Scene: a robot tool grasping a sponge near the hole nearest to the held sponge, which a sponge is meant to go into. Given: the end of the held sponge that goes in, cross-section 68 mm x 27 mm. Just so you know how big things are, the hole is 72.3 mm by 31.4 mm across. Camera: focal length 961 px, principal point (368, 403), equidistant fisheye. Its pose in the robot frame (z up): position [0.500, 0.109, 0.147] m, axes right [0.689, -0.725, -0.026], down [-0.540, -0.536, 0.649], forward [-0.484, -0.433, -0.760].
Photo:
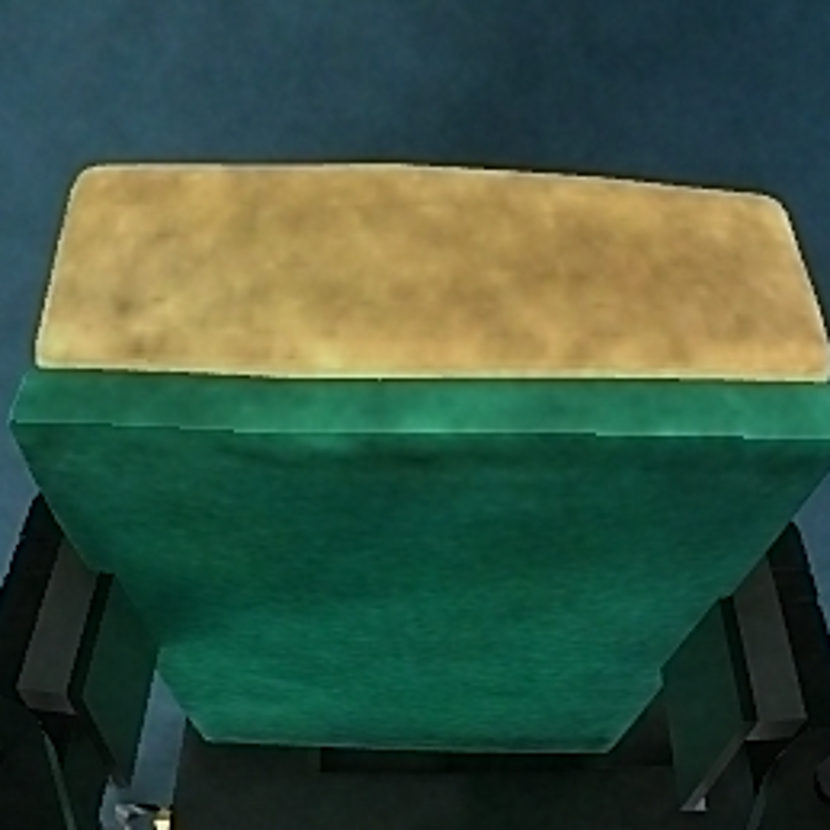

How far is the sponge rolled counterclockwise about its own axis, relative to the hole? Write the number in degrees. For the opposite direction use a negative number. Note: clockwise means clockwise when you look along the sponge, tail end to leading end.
-1

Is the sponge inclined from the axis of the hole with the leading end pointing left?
Yes

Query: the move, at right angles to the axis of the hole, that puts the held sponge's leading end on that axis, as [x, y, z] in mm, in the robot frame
[14.0, -13.7, 0.1]

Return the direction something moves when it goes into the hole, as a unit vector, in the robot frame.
[-0.70, -0.71, 0.00]

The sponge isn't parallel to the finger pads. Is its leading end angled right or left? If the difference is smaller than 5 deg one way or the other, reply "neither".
neither

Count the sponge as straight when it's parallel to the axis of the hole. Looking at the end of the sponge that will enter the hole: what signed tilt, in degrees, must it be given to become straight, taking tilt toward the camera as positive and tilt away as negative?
16°

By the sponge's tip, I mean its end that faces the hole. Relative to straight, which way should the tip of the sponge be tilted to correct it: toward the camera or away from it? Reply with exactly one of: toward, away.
toward

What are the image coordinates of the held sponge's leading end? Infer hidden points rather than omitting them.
(407, 679)

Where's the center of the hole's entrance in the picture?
(520, 693)

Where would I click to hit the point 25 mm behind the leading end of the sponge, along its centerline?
(409, 628)

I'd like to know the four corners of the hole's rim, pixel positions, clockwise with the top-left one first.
(317, 622), (703, 614), (736, 759), (305, 773)

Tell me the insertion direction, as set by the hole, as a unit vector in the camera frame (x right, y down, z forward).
[0.04, 0.76, 0.65]

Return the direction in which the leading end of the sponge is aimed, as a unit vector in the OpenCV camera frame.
[0.02, 0.55, 0.83]

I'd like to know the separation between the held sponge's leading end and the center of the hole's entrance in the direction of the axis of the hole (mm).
4.9

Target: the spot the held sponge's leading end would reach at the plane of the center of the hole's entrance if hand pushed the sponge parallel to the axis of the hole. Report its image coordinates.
(407, 694)

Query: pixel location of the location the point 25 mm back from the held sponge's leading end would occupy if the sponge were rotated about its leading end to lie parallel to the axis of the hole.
(406, 587)
